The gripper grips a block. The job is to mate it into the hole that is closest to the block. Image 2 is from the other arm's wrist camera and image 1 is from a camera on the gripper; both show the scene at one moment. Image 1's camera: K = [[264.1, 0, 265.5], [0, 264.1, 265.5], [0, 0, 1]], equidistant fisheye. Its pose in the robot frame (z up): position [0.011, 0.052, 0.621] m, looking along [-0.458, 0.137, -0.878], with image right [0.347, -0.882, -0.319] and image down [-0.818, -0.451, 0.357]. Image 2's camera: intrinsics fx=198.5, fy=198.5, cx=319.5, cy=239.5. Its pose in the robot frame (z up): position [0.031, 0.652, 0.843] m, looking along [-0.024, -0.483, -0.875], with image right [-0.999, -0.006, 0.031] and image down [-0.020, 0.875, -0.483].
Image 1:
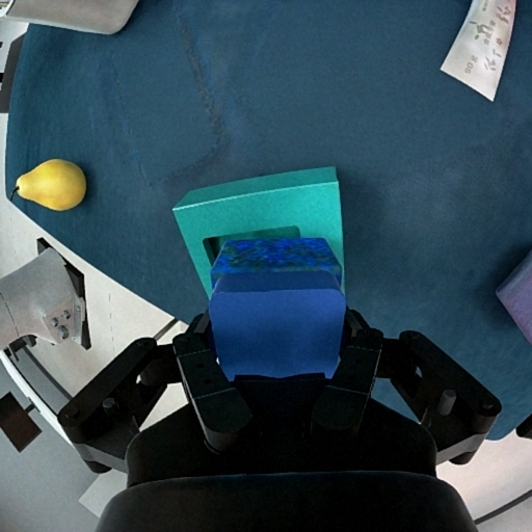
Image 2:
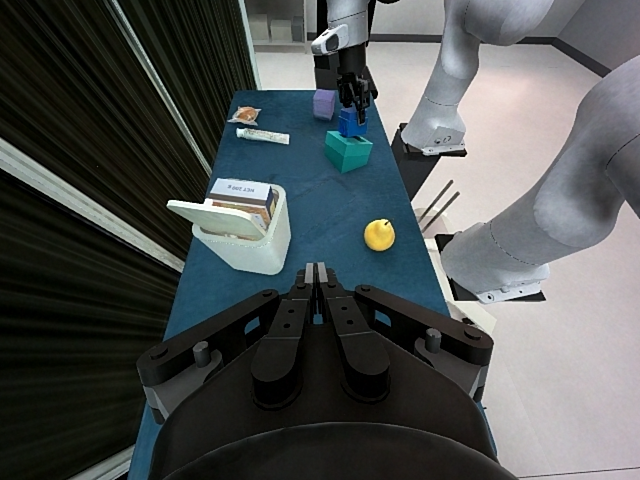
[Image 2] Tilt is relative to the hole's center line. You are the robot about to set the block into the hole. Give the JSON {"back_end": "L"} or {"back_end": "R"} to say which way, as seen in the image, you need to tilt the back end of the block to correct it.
{"back_end": "R"}

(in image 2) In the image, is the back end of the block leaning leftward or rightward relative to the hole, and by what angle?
Leftward, 13°

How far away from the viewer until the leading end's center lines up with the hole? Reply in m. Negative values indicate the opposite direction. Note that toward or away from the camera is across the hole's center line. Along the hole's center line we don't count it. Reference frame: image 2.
-0.0117

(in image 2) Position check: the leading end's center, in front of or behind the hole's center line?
Behind

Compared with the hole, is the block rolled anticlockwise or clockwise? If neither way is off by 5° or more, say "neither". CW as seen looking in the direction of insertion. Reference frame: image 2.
Clockwise
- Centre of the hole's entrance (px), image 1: (258, 272)
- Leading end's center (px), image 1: (276, 284)
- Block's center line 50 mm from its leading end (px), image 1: (277, 331)
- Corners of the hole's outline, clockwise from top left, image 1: (201, 238), (298, 225), (309, 302), (228, 308)
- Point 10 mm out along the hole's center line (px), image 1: (256, 281)
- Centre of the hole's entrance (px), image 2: (352, 138)
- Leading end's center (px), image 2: (352, 132)
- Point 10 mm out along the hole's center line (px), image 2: (353, 134)
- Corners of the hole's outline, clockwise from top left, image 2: (338, 134), (354, 134), (367, 142), (351, 142)
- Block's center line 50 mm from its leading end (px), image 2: (353, 113)
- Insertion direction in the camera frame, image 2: [-0.18, 0.71, 0.69]
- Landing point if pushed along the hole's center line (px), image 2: (351, 136)
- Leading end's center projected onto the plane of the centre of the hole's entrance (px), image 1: (277, 274)
